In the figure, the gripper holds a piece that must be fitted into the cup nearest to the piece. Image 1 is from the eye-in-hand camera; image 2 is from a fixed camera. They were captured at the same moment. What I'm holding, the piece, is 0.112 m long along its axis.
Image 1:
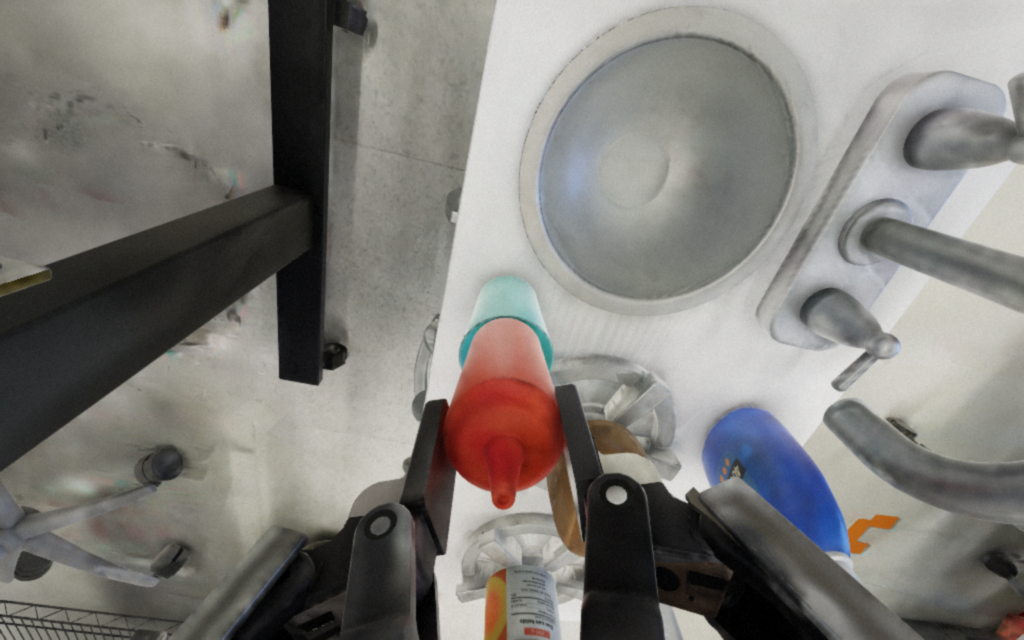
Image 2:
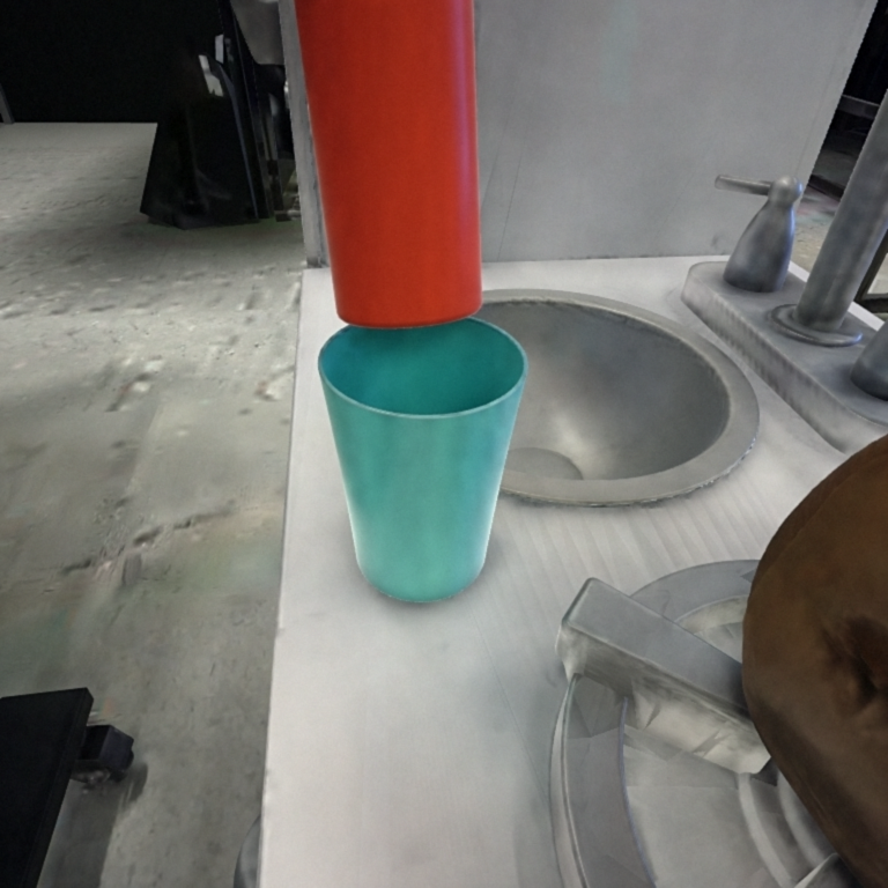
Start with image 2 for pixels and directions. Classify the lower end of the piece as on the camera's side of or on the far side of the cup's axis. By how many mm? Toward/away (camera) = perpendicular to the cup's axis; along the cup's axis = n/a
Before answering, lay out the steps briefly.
Image 2: leading end at (410, 313), cup at (423, 356)
Image 1: leading end at (505, 351), cup at (506, 358)
Let g be the gap along the axis, d the offset away from image 2's camera, and s the offset to the right in image 2
s ≈ -3.2 mm
In image 2 it looks 10.1 mm out along the axis: 0.86 g + 0.5 d + 0.01 s = 10.1
In image 1 it looks -3.3 mm out along the axis: 0.54 g - 0.8 d + 0.27 s = -3.3
Solving: g = 7.2 mm, d = 7.9 mm
Answer: far side, 7.9 mm
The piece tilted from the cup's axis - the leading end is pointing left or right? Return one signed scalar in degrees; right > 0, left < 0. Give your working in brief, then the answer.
Leading end at (410, 313)
50 mm back along its center line: (389, 67)
If it were straight, that would be at (409, 66)
The difference has a component of 21.3 px left
At about 5.16 px/mm, that's 21.3 / 5.16 = 4.1 mm
Its rear end leans asin(4.1 / 50) = 5° that way, so its leading end points right
Answer: 5
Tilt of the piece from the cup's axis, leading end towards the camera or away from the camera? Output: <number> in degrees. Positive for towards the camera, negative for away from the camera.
15
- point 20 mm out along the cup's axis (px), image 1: (506, 381)
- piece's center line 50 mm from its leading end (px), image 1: (505, 390)
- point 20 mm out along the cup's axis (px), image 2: (424, 274)
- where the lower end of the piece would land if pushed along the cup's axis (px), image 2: (410, 339)
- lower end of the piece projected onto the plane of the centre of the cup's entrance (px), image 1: (505, 344)
